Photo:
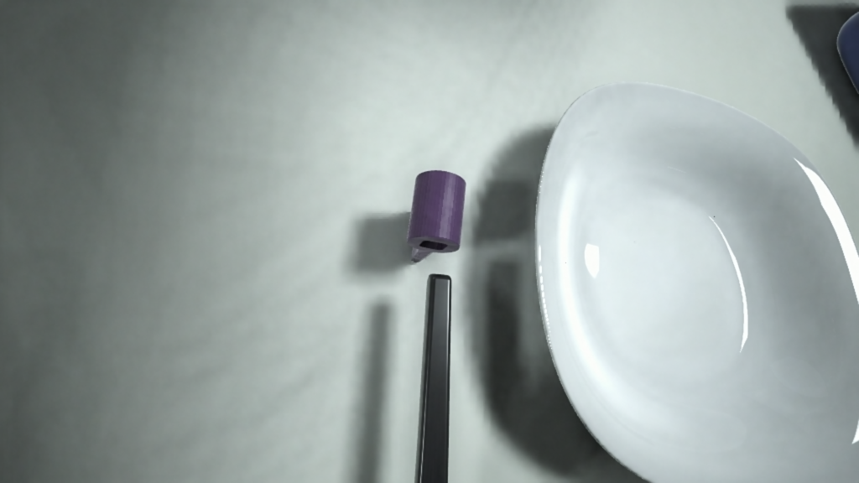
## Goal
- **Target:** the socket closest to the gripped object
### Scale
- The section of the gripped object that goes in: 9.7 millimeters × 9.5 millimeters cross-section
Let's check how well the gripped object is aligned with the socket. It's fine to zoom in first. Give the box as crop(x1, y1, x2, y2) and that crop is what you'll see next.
crop(370, 210, 550, 390)
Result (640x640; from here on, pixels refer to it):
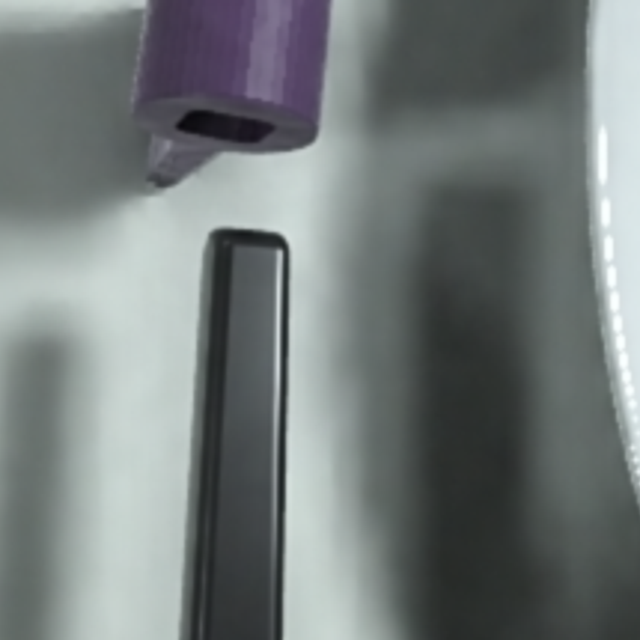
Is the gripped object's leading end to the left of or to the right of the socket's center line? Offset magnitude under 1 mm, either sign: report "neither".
Right
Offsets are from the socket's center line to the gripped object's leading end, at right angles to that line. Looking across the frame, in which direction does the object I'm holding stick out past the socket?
To the right.
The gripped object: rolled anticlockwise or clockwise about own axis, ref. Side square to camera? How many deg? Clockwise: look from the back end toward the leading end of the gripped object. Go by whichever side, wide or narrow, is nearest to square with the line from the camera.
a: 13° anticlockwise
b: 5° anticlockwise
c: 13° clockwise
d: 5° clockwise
c
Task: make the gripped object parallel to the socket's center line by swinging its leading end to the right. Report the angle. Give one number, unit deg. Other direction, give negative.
4
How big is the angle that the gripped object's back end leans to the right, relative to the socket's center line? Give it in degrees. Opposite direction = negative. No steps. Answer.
4
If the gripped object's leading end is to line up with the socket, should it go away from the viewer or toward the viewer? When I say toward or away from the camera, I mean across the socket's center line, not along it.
Toward
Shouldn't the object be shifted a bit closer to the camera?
Yes
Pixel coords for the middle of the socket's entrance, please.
(224,127)
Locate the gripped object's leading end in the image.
(246,230)
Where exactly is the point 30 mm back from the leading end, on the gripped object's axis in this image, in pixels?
(234,497)
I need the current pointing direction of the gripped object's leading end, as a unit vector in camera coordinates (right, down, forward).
[0.05, -0.96, 0.27]
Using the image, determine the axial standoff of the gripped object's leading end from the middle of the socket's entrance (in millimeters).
11 mm
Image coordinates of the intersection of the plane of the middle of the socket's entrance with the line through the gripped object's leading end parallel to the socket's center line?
(257,138)
